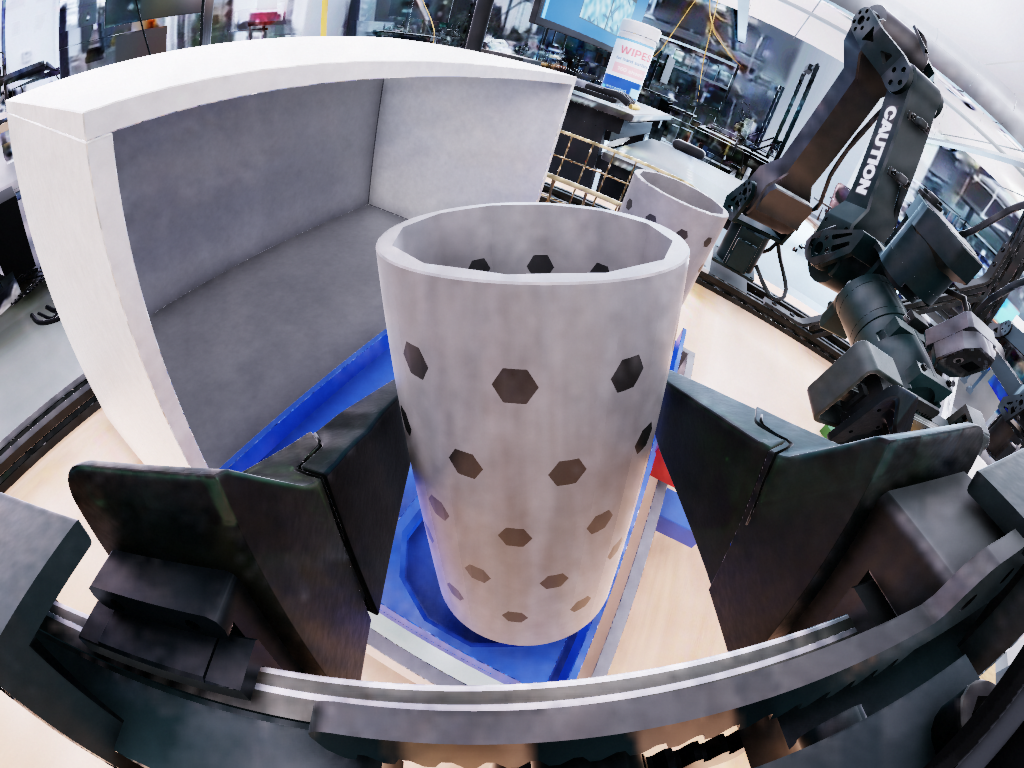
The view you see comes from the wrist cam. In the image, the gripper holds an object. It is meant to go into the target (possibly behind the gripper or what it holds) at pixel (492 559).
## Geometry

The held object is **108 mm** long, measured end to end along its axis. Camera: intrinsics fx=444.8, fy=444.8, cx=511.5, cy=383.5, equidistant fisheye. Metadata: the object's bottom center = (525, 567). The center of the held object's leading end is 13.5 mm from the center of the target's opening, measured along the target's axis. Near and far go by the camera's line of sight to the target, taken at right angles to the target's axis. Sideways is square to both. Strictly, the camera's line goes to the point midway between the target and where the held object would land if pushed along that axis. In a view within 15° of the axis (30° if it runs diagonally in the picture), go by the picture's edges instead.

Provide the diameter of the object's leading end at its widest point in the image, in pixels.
173 px
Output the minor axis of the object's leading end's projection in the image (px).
142 px
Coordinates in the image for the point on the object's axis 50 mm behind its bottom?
(528, 460)
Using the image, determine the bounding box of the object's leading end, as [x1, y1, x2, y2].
[438, 503, 611, 646]
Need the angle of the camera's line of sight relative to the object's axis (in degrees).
33°
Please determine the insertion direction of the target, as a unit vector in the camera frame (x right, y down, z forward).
[-0.24, 0.70, 0.67]
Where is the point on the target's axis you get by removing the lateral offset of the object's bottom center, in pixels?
(500, 544)
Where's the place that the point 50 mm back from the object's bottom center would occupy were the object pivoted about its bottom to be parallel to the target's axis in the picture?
(578, 490)
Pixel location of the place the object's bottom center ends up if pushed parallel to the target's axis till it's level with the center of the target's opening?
(515, 581)
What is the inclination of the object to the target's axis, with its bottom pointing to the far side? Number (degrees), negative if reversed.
-3
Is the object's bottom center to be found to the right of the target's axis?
Yes
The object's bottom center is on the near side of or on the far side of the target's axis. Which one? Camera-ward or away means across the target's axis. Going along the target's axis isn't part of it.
Near side
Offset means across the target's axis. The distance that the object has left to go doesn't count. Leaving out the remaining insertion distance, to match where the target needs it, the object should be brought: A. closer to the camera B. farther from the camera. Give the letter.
B
